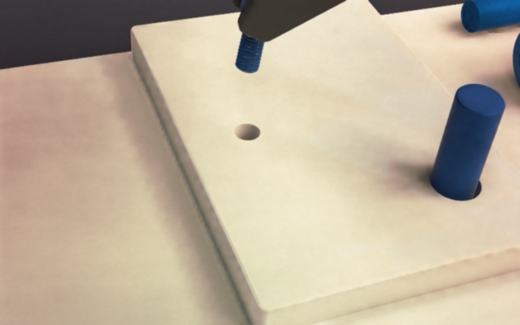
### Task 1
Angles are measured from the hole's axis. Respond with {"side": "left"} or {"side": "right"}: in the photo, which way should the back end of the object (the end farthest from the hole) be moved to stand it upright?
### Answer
{"side": "left"}
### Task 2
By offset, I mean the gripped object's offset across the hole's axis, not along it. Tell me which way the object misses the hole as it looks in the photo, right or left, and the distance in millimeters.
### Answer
Left, 2 millimeters
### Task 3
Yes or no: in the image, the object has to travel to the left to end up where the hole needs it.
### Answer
No
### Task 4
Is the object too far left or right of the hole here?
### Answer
left
